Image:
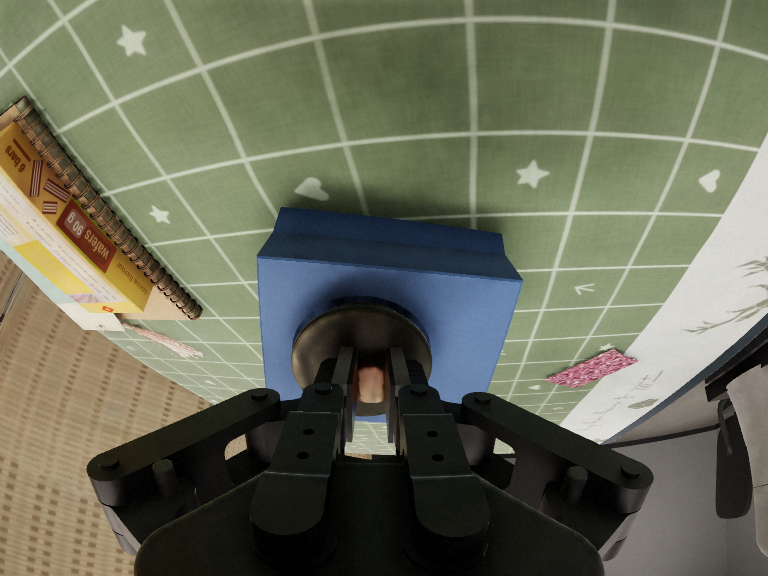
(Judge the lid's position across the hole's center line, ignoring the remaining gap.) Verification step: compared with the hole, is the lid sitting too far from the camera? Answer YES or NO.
NO
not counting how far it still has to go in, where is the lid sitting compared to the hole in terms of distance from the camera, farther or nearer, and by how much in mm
nearer, 5 mm
